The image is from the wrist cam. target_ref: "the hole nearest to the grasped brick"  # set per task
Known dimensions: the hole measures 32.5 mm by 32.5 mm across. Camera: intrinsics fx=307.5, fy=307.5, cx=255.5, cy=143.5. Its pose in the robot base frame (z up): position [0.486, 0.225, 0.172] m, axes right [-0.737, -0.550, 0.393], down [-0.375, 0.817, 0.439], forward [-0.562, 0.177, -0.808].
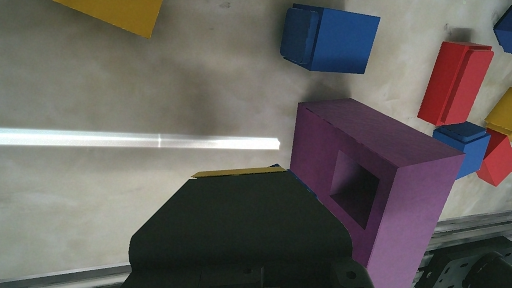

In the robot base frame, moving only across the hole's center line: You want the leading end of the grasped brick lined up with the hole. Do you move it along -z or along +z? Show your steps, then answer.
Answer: Move toward the bottom of the picture ≈ 0.2 mm, along [-0.40, 0.63, 0.67]
Move to the far side ≈ -4.8 mm, along [-0.36, 0.56, -0.74]
z: 0.2 × 0.67 + -4.8 × -0.74 = 3.7 mm
So: +z
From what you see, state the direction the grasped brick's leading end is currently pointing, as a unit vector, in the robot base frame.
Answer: [-0.77, -0.63, -0.12]
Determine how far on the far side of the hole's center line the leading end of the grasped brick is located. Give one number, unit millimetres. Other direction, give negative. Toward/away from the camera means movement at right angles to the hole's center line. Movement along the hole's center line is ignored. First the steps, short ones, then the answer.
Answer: Leading end at (300, 199), hole at (351, 188)
Gap along the axis ≈ 30.2 mm
Pushed straight in, it lands at (346, 189)
Its miss has a component of 5.4 px to the far side
Scale that way ≈ 1.11 px/mm
Offset = 5.4 / 1.11 = 4.9 mm
So: 4.9
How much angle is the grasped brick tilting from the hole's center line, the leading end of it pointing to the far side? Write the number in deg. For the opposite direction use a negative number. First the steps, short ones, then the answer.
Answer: Leading end at (300, 199)
10 mm back along its center line: (284, 206)
If it were straight, that would be at (283, 203)
The difference has a component of 0.1 px to the near side
At about 0.83 px/mm, that's 0.1 / 0.83 = 0.1 mm
Its tail end leans asin(0.1 / 10) = 1° that way, so its leading end points to the far side
So: 1
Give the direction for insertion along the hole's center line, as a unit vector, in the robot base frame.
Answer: [-0.84, -0.54, 0.00]
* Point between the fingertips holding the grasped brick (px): (246, 212)
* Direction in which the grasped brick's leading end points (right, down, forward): [0.86, -0.28, 0.42]
